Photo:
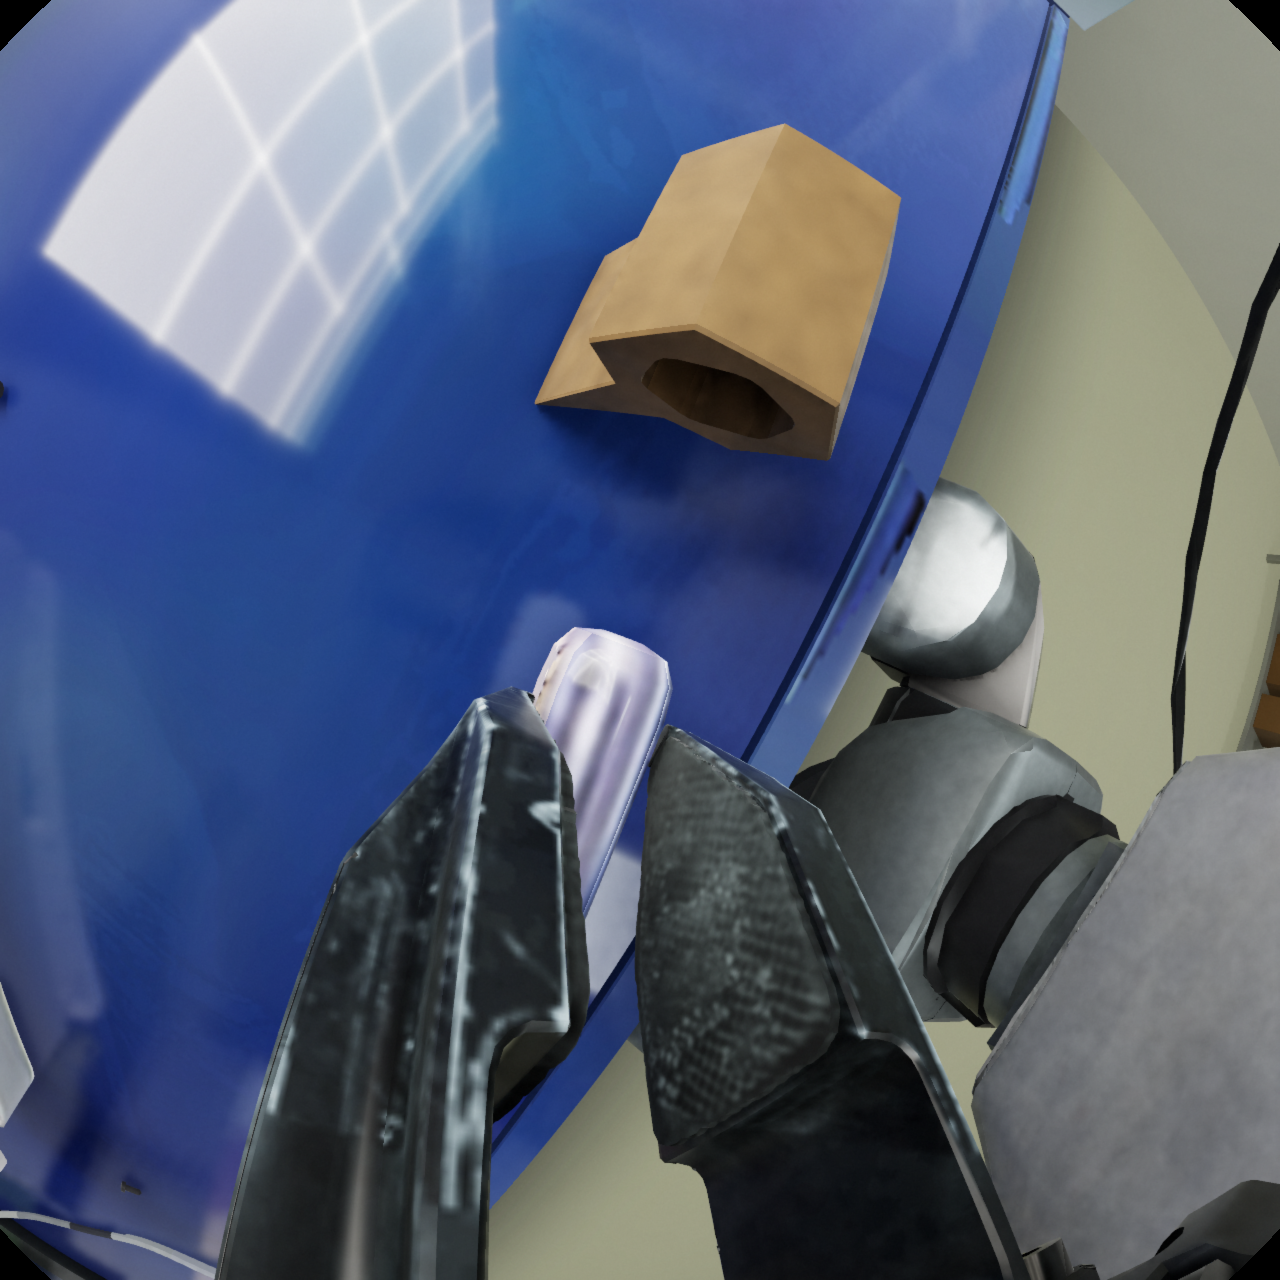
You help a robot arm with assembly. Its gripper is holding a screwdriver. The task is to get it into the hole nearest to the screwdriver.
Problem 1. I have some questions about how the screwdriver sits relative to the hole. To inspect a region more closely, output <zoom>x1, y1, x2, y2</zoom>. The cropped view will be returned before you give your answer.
<zoom>260, 310, 920, 970</zoom>
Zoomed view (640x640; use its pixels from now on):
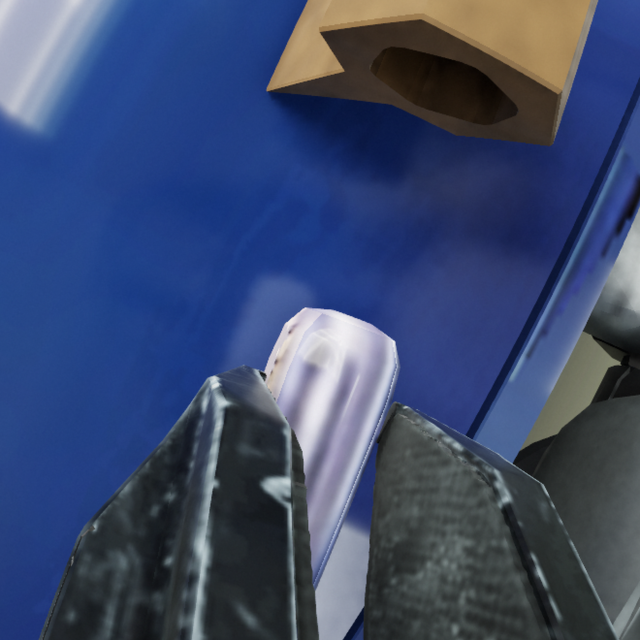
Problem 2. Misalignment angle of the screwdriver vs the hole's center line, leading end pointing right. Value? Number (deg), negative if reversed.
-0.4
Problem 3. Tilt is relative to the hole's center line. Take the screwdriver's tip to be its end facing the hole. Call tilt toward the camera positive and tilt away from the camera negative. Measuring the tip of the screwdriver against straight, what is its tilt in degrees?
-4.3°
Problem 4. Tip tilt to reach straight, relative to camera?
4.3° toward the camera.
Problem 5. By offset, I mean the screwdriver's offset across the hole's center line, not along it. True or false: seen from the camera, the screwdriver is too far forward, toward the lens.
False
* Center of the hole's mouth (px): (442, 88)
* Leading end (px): (352, 317)
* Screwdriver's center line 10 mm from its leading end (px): (326, 386)
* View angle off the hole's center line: 68.4 degrees
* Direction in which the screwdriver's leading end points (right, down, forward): [0.35, -0.94, 0.03]
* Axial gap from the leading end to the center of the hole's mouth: 33.7 mm
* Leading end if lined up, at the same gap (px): (352, 318)
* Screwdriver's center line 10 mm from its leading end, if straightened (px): (326, 385)
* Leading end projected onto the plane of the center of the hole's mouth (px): (439, 94)
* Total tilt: 4.3 degrees
